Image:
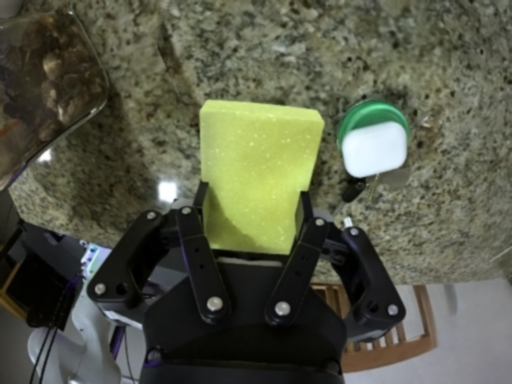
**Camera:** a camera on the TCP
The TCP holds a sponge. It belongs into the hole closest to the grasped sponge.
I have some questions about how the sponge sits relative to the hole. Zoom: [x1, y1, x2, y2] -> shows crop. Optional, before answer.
[70, 60, 380, 370]
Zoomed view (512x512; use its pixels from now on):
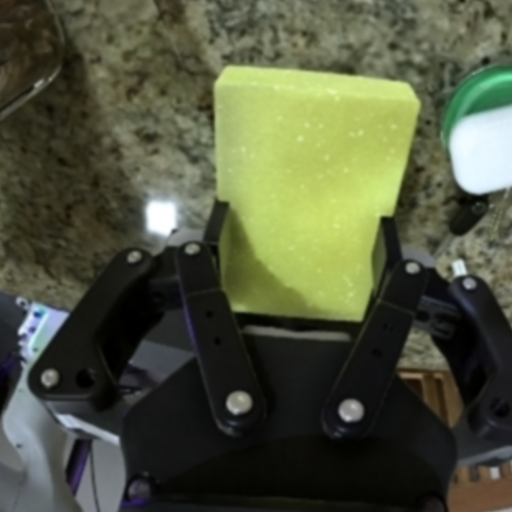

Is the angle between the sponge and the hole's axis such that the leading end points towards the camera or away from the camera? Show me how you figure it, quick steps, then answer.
If it were straight, the sponge would be seen about 42° from end-on
It's seen about 40° from end-on
Its tail end leans 42 - 40 = 2° towards the camera, so its leading end points away from the camera
=> Away

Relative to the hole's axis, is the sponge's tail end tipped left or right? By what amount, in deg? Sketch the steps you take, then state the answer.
Leading end at (295, 302)
50 mm back along its center line: (303, 226)
If it were straight, that would be at (322, 228)
The difference has a component of 19.2 px left
At about 2.37 px/mm, that's 19.2 / 2.37 = 8.1 mm
Its tail end leans asin(8.1 / 50) = 9° that way, so its leading end points right
=> Left, 9 deg

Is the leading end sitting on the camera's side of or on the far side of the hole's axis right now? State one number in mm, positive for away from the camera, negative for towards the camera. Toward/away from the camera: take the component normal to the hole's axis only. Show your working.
Leading end at (295, 302), hole at (258, 333)
Gap along the axis ≈ 36.9 mm
Pushed straight in, it lands at (280, 342)
Its miss has a component of 1.7 px towards the camera
Scale that way ≈ 1.4 px/mm
Offset = 1.7 / 1.4 = 1.2 mm
=> -1.2
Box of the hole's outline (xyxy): [191, 303, 319, 363]
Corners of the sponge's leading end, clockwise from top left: (231, 281), (360, 292), (362, 323), (225, 312)
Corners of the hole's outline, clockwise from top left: (200, 303), (319, 328), (318, 363), (191, 337)
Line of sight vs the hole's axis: 36 deg
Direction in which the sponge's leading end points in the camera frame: [-0.09, 0.78, 0.62]
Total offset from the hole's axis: 13.7 mm
